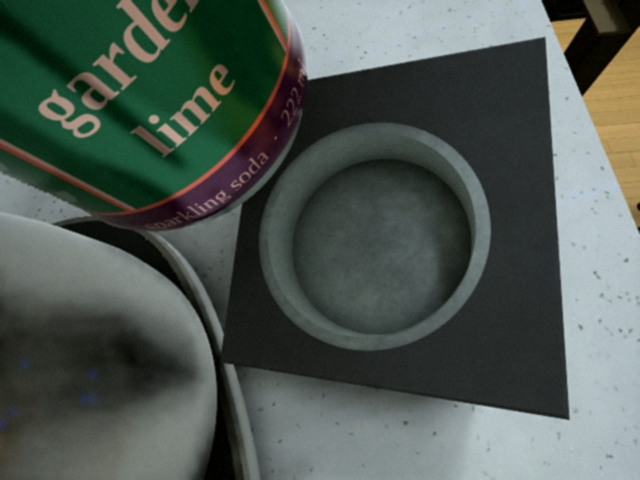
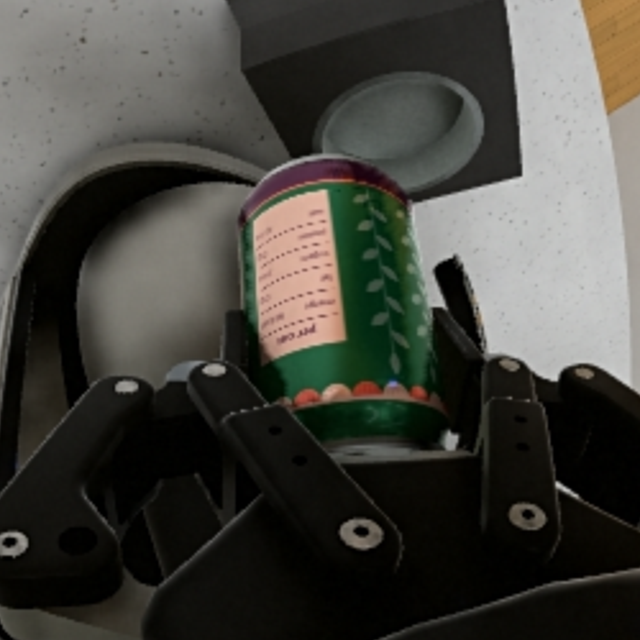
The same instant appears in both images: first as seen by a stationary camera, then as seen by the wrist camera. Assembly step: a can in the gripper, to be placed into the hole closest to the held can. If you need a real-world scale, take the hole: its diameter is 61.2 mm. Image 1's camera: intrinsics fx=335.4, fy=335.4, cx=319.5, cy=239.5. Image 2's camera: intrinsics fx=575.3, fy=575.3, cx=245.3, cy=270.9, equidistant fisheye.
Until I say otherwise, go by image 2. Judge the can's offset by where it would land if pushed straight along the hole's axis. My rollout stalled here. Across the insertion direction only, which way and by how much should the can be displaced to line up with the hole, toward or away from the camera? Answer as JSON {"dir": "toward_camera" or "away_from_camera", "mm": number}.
{"dir": "away_from_camera", "mm": 11.5}

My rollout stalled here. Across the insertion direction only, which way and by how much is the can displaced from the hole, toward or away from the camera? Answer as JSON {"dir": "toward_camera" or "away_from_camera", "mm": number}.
{"dir": "toward_camera", "mm": 11.5}

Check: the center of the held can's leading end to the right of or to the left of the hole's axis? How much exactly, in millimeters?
32.0 mm left

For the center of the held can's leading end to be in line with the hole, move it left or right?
Right

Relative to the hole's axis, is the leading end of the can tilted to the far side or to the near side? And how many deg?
5 degrees to the far side

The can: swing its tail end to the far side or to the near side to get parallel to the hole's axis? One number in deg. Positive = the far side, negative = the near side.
5

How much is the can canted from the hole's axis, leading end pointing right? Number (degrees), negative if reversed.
-1

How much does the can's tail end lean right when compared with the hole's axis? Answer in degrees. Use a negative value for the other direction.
1
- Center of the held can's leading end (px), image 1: x=202, y=125
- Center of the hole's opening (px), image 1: x=360, y=228
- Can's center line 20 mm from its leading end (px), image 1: x=133, y=58
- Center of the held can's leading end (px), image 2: x=323, y=210
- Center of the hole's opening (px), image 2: x=399, y=139
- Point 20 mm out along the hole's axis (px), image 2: x=409, y=178
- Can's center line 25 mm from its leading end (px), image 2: x=330, y=269
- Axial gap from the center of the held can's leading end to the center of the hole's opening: 36.6 mm
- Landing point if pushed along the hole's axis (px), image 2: x=314, y=134
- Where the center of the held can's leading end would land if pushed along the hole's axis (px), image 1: x=275, y=183
